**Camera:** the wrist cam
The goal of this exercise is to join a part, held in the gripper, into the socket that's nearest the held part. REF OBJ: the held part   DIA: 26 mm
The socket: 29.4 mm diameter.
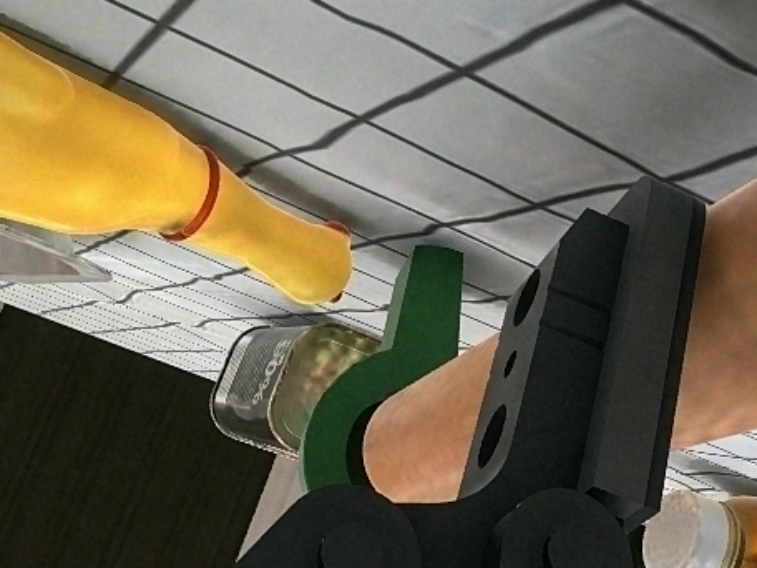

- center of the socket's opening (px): (411, 453)
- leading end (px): (423, 450)
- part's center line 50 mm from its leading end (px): (495, 419)
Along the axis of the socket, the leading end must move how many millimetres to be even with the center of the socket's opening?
Hard to tell when looking along the axis: roughly 20 to 53 mm. A side view would help.
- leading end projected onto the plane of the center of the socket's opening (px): (411, 453)
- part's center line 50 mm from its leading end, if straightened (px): (454, 440)
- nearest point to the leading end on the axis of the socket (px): (423, 450)
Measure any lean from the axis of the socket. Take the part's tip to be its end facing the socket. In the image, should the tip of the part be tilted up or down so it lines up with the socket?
up
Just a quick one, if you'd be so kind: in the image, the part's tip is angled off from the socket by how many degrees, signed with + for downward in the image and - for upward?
+4.2°
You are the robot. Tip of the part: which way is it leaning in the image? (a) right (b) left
b
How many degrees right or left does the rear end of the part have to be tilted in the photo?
8.3° left.
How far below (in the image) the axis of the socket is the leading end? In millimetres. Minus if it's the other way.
0.0
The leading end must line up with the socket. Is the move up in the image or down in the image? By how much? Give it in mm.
0.0 mm
